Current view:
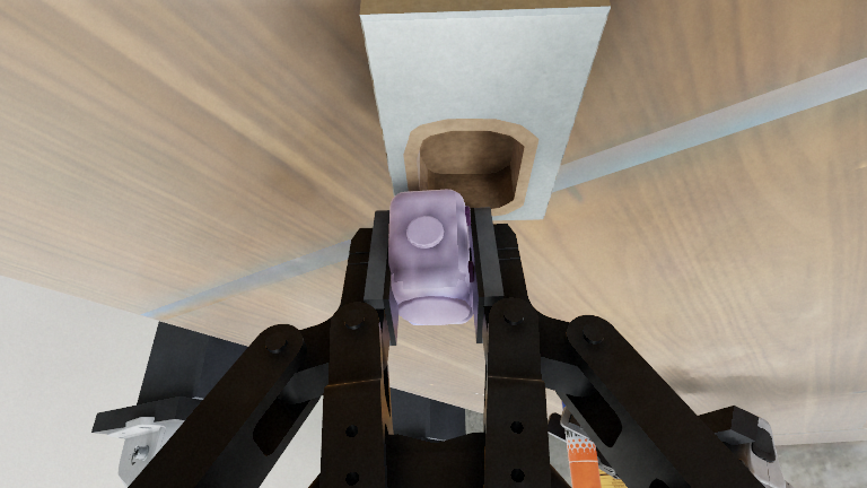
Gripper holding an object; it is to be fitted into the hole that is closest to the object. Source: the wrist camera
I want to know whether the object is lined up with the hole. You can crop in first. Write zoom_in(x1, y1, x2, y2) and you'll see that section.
zoom_in(290, 50, 630, 390)
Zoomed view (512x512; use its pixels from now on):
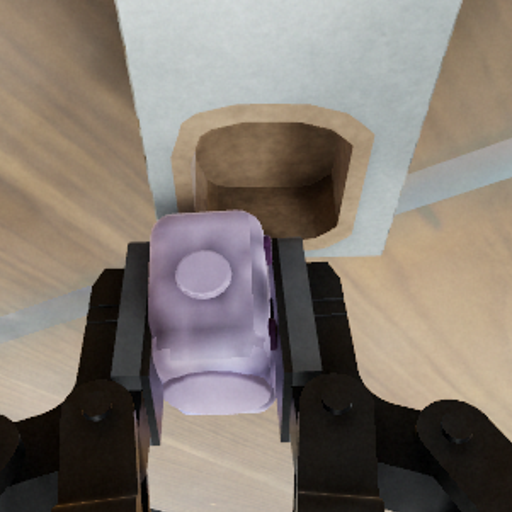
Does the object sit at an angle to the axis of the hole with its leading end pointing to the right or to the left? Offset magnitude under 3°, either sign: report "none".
none
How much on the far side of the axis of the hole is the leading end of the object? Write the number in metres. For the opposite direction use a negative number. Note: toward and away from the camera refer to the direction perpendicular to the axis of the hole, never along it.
0.0153
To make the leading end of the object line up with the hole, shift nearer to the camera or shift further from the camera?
Nearer
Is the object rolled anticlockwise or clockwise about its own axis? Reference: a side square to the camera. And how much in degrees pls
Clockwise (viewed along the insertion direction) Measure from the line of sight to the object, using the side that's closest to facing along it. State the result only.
Anticlockwise, 7.4°
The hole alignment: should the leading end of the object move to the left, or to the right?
Right
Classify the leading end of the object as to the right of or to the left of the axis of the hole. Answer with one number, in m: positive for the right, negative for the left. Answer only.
-0.0116
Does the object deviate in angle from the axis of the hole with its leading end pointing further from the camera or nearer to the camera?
Further
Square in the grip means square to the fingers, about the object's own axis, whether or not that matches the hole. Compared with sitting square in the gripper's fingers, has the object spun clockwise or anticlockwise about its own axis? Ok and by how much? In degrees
Anticlockwise, 5.7°
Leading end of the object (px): [214, 247]
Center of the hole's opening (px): [268, 188]
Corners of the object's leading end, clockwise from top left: [154, 210], [253, 201], [265, 279], [180, 286]
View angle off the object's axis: 56.8°
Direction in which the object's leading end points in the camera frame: [-0.01, -0.87, 0.50]
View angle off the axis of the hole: 54.0°
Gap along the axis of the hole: 0.0040 m
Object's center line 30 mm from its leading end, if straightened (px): [214, 379]
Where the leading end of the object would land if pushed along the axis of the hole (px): [213, 231]
